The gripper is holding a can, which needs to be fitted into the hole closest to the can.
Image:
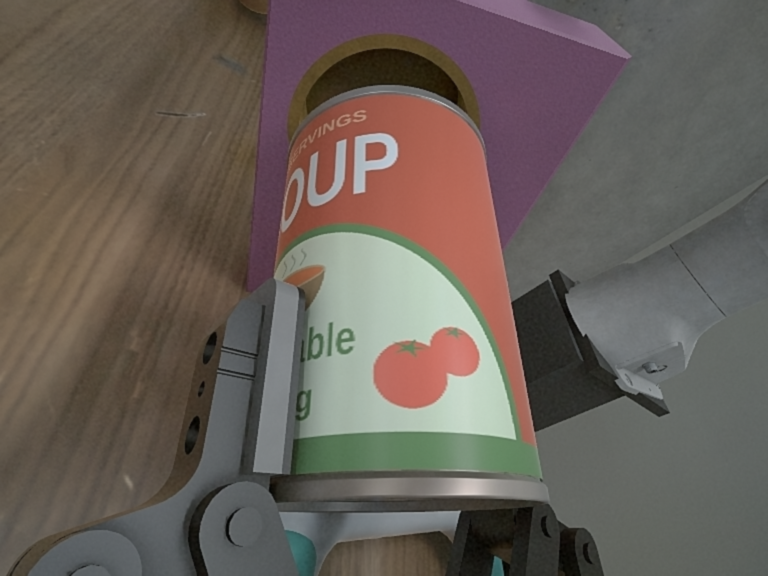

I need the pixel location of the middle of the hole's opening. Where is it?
(384, 140)
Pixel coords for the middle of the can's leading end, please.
(386, 172)
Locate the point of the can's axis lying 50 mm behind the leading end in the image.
(389, 302)
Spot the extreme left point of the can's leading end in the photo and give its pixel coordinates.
(290, 176)
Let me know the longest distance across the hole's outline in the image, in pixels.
170 px
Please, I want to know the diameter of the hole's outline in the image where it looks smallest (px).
159 px
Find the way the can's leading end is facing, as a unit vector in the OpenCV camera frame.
[-0.01, -0.87, 0.49]
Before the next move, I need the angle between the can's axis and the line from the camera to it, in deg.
45 degrees
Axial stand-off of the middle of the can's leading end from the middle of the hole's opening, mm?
31 mm
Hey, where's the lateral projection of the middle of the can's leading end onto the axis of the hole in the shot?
(387, 184)
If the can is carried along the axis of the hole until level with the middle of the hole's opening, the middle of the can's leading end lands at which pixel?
(383, 128)
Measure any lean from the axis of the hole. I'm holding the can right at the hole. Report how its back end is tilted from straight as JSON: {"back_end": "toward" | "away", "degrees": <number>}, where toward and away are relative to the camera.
{"back_end": "away", "degrees": 13}
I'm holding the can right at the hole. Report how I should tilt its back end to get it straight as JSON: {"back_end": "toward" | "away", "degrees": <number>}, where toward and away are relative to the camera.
{"back_end": "toward", "degrees": 13}
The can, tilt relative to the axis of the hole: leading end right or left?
right
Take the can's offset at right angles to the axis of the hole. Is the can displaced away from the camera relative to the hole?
No
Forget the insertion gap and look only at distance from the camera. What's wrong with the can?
Too close to the camera.
